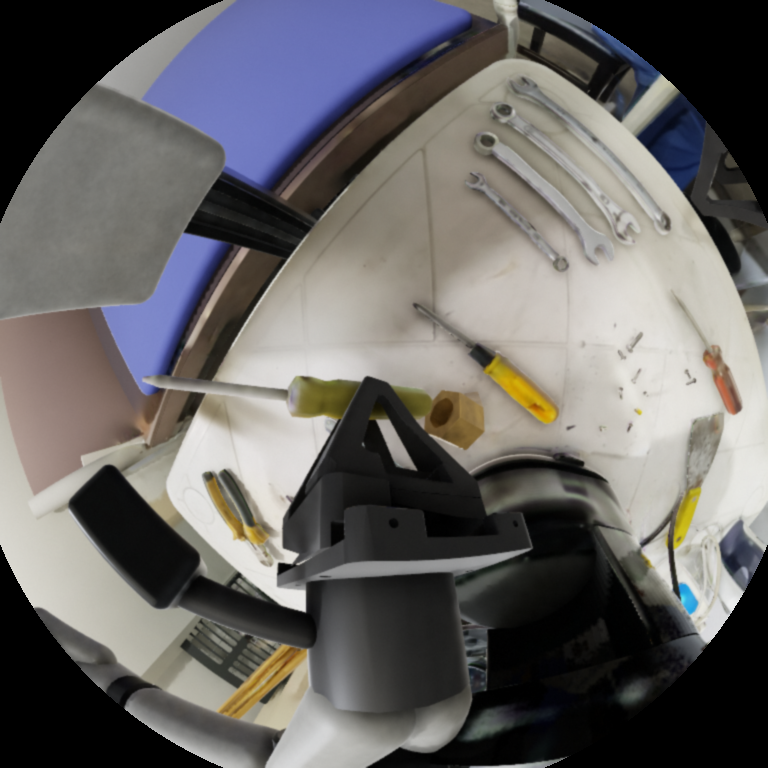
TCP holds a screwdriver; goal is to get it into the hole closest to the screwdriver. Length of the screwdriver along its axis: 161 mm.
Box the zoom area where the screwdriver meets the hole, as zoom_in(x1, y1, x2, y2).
zoom_in(370, 360, 470, 460)
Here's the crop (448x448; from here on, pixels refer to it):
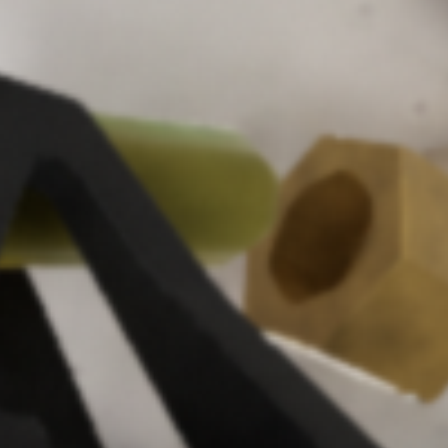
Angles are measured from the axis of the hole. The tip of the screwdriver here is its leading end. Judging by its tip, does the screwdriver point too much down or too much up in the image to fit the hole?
up
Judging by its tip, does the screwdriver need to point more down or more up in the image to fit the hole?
down
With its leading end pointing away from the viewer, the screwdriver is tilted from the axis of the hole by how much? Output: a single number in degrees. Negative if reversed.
10
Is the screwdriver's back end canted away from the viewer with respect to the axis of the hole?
no
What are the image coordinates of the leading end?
(253, 199)
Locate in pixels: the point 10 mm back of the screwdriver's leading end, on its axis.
(200, 195)
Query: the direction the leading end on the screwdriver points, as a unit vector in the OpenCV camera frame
[0.82, 0.09, 0.56]
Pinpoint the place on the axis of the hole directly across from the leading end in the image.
(253, 199)
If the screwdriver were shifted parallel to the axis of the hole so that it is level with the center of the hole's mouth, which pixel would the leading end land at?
(319, 236)
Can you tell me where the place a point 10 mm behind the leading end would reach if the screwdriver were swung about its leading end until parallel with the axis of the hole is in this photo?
(202, 171)
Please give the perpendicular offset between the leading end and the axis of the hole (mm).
0 mm
